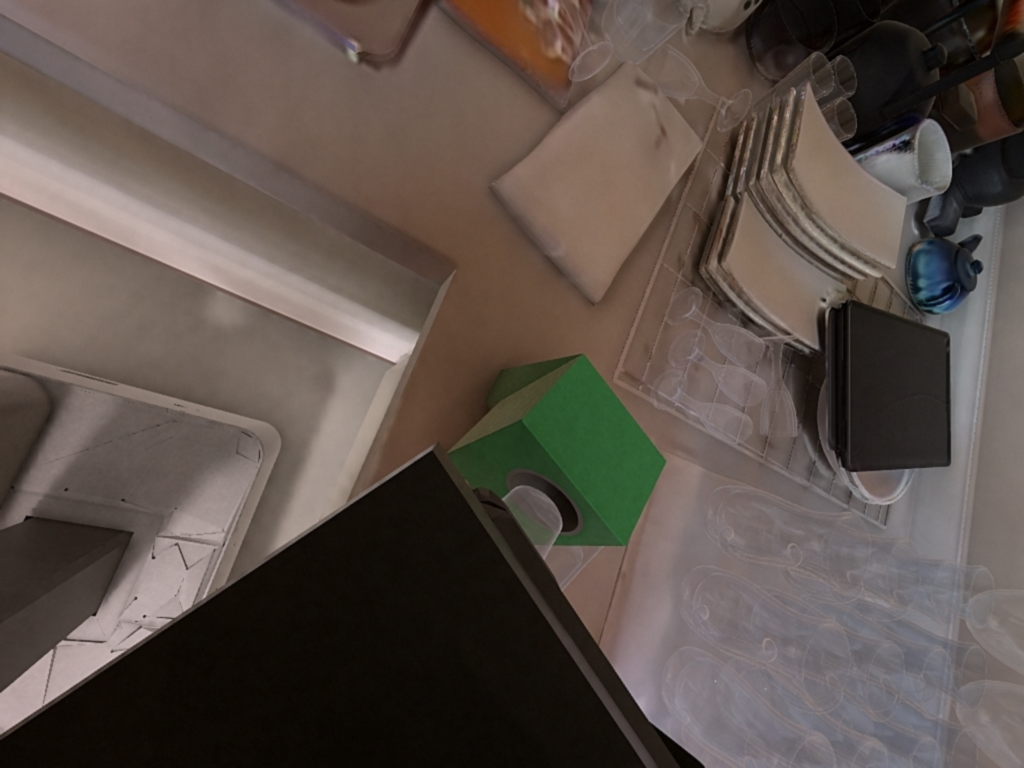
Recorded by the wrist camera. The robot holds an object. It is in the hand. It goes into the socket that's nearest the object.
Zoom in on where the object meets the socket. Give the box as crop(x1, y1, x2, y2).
crop(470, 430, 630, 590)
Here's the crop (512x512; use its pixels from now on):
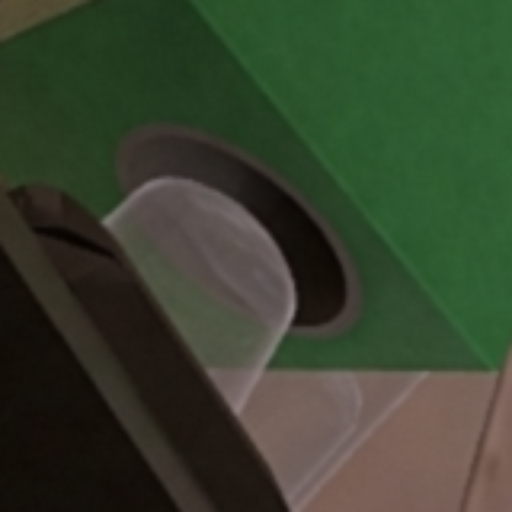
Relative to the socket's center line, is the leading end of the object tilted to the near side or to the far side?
far side
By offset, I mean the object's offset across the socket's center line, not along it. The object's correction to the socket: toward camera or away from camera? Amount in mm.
Toward camera, 3.8 mm.
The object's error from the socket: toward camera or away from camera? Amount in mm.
Away from camera, 3.8 mm.
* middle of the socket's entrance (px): (232, 233)
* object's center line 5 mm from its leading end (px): (190, 282)
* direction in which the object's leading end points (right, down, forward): [0.56, -0.40, 0.72]
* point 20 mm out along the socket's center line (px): (140, 361)
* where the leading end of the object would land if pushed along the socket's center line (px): (221, 242)
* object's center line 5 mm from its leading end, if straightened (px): (190, 286)
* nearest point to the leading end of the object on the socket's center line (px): (222, 246)
